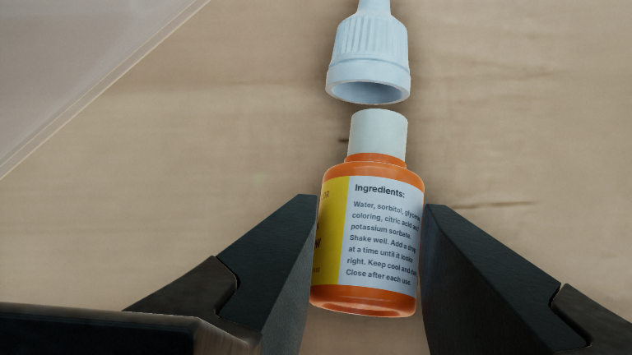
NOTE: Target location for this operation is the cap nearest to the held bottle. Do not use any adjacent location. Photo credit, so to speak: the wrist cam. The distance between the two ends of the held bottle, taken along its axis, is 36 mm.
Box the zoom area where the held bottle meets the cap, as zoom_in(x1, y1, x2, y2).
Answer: zoom_in(220, 0, 570, 350)
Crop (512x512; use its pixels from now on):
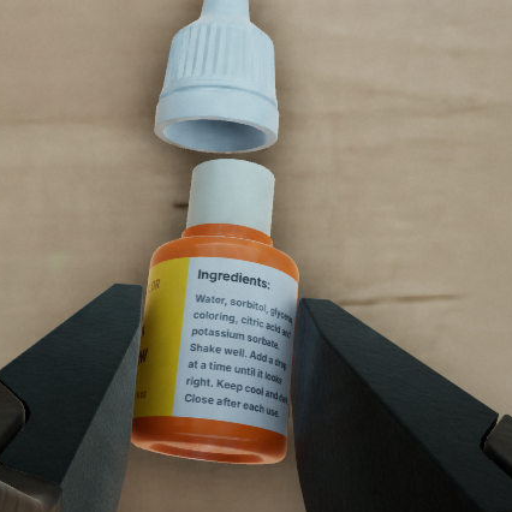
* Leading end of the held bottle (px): x=233, y=176
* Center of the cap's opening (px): x=215, y=136
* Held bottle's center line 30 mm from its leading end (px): x=210, y=403
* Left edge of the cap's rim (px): x=163, y=132
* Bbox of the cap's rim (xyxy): [163, 119, 267, 151]
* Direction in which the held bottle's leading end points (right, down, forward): [0.12, -0.94, 0.31]
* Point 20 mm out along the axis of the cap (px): x=204, y=278
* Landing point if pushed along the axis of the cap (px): x=237, y=124

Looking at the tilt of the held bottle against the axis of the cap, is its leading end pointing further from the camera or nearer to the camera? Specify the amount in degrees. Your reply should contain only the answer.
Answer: Further, 9°

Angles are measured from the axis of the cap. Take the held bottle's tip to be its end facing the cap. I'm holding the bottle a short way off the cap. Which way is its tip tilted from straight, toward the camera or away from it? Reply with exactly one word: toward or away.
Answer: away

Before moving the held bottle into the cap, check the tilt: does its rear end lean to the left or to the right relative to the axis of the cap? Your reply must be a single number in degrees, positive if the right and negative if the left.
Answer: -1

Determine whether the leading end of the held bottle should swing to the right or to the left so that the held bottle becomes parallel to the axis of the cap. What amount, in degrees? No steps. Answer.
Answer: Left, 1°

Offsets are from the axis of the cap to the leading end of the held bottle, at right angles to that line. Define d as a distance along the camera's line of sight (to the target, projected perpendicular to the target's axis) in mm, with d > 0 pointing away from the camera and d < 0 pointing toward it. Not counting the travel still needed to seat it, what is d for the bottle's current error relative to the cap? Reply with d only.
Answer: -5.8

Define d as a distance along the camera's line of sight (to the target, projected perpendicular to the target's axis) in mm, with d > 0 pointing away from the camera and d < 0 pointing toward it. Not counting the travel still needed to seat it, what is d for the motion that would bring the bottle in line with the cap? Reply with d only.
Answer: 5.8
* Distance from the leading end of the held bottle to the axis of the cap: 6.4 mm
